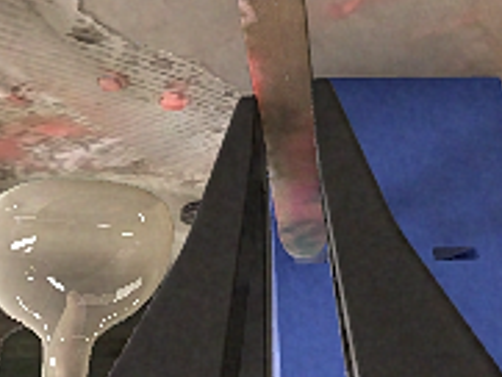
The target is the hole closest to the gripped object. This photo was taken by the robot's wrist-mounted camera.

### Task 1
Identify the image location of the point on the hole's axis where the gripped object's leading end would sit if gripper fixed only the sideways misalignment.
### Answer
(319, 254)
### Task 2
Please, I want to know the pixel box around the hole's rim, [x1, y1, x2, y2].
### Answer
[293, 249, 340, 264]
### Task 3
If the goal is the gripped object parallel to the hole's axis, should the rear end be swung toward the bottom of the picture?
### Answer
Yes
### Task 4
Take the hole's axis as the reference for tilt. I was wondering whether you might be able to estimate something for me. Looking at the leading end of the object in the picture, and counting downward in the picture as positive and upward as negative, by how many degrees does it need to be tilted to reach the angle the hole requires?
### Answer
-19°
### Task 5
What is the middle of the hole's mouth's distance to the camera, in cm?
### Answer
14.9 cm
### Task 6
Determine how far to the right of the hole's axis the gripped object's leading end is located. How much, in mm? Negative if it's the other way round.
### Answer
-3.6
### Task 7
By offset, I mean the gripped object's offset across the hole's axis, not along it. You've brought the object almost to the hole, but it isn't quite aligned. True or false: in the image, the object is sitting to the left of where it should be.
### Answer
True
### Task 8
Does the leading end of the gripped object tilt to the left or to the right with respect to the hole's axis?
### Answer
Right
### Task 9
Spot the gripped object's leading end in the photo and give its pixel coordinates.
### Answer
(306, 254)
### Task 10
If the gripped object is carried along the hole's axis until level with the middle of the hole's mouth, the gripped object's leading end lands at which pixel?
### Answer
(303, 257)
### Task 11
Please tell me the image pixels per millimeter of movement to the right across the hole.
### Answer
3.6
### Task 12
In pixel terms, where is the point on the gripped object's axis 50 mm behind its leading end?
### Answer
(289, 132)
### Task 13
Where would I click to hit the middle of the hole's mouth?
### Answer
(316, 256)
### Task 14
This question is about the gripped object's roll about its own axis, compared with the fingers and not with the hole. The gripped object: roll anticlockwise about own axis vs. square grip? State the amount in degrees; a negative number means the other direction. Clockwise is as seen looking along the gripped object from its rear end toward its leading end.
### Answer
0
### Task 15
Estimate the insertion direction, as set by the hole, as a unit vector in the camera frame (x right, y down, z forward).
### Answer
[-0.03, 0.47, 0.88]
